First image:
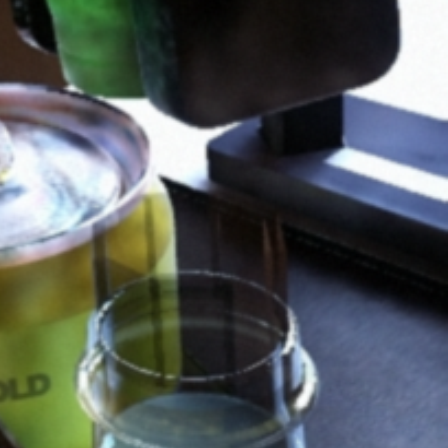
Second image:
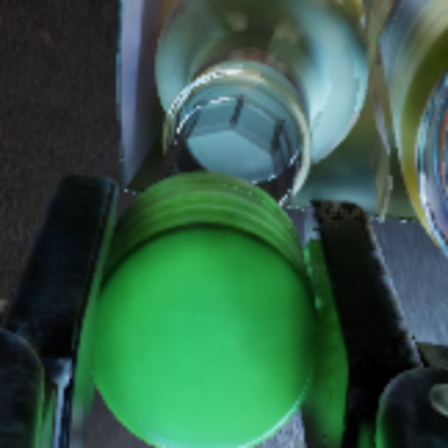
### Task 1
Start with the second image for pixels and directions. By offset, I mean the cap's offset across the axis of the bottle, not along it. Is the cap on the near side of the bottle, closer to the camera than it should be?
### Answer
No
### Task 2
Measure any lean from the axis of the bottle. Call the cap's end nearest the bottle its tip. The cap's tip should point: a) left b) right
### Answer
b
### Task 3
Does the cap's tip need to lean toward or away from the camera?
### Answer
It needs to lean toward the camera.
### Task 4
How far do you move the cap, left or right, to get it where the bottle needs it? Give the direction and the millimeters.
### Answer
0.9 mm left
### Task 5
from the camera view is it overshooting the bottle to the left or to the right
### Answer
to the right
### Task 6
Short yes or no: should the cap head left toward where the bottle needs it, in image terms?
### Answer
Yes
